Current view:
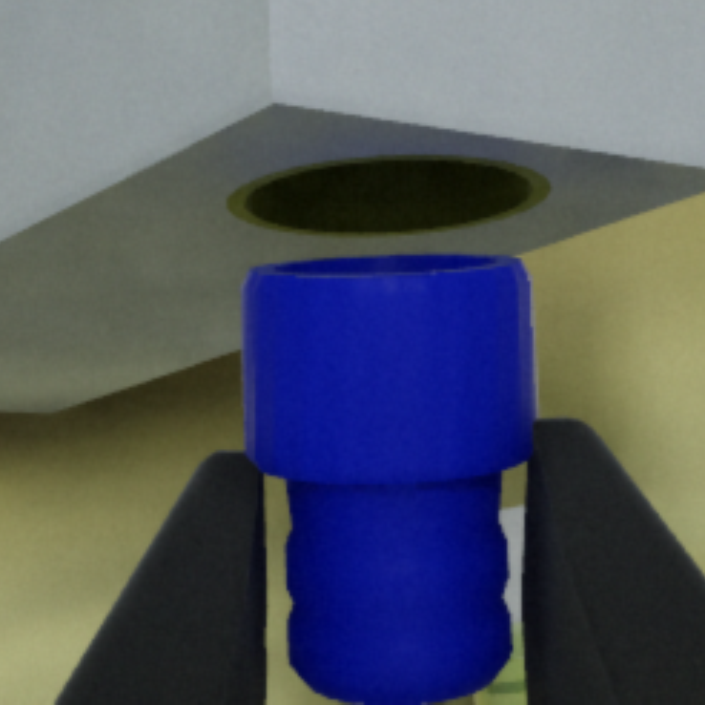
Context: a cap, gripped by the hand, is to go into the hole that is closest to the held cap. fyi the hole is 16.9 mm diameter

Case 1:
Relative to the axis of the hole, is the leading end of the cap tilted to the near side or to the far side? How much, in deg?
near side, 16 degrees
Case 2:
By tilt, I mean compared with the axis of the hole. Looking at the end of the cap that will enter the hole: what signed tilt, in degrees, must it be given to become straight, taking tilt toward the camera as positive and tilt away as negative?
-16°
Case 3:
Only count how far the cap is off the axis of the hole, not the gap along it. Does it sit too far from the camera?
No.
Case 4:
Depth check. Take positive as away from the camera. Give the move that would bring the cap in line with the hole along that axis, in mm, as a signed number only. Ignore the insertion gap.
+5.7
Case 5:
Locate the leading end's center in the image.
(385, 264)
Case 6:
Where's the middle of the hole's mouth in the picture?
(388, 198)
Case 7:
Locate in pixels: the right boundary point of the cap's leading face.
(531, 259)
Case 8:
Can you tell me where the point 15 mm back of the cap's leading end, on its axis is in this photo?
(396, 551)
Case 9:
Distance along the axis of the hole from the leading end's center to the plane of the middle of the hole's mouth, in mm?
5.1 mm
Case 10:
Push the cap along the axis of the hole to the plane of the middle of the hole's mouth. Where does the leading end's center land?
(380, 174)
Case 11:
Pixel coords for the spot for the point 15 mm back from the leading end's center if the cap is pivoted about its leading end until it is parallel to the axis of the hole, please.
(400, 556)
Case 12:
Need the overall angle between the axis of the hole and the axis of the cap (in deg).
16 degrees
